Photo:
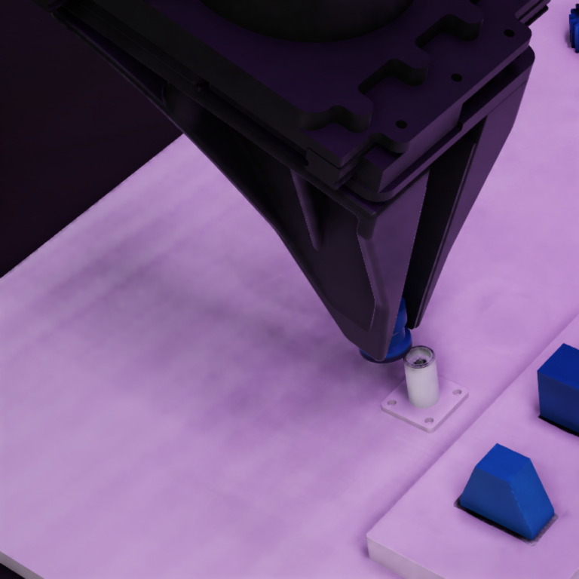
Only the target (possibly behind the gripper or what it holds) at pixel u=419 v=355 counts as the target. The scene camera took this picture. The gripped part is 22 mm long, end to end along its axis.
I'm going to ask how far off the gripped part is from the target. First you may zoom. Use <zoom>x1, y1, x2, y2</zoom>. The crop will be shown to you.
<zoom>290, 270, 440, 420</zoom>
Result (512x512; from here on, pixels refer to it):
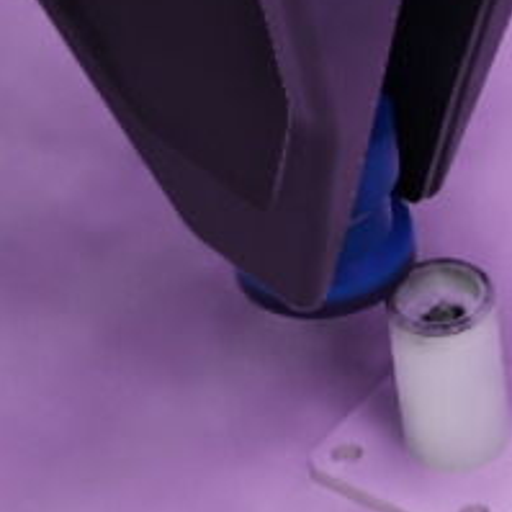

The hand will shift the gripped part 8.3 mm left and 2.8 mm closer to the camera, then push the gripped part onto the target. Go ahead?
No. That move goes the wrong way. Move the gripped part 8.3 mm right and 2.8 mm closer to the camera. Then guide it straight on.
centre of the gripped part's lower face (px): (325, 261)
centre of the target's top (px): (439, 293)
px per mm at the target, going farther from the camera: 9.0
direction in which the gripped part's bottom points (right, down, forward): [0.14, 0.76, 0.63]
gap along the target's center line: 2.2 mm
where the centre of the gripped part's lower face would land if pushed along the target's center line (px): (328, 282)
